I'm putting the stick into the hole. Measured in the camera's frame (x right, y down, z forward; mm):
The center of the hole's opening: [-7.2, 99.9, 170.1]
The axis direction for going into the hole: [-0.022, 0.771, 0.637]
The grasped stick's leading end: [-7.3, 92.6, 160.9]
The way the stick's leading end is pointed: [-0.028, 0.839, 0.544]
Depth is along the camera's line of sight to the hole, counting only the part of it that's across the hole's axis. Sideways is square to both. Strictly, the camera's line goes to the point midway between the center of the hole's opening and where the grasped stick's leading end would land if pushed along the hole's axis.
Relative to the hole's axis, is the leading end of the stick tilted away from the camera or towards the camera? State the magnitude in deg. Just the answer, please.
7° towards

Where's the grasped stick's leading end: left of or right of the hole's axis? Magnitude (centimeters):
0.05 cm left

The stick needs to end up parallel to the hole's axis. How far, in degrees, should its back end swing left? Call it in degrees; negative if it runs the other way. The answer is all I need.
+1

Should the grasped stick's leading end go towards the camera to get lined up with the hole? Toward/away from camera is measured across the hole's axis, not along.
No
